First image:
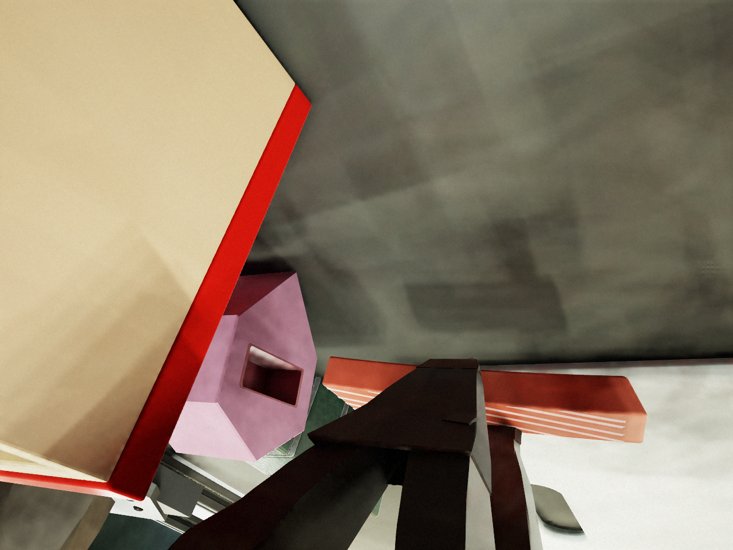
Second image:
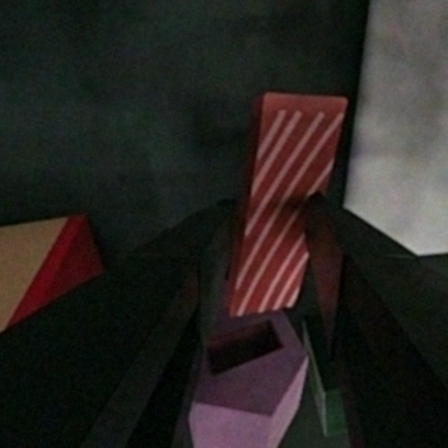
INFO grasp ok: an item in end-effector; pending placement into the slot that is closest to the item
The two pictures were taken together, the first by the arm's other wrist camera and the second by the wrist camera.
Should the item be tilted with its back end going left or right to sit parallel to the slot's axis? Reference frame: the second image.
Left
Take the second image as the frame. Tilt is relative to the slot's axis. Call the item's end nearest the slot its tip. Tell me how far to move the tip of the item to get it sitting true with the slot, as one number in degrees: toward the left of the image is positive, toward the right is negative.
-4°
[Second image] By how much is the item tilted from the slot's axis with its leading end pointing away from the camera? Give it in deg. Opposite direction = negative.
1
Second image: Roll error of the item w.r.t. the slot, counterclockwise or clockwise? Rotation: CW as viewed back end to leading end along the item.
Clockwise
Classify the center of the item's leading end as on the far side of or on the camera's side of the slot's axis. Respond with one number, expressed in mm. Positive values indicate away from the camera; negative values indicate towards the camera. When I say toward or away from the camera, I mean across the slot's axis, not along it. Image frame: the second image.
2
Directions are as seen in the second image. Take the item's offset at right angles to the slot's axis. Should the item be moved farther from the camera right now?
No
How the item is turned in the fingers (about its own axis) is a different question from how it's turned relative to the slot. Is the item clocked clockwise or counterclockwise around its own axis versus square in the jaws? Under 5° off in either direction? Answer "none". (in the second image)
Counterclockwise
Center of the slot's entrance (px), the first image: [274, 377]
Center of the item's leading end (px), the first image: [342, 384]
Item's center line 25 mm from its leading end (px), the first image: [421, 392]
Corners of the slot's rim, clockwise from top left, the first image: [251, 345], [302, 370], [295, 406], [241, 386]
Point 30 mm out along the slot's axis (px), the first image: [358, 379]
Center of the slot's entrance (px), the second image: [243, 345]
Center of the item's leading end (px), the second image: [259, 301]
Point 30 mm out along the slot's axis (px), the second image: [248, 288]
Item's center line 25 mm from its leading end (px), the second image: [270, 249]
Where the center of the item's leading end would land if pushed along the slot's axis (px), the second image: [255, 342]
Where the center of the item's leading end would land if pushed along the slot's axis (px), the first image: [282, 382]
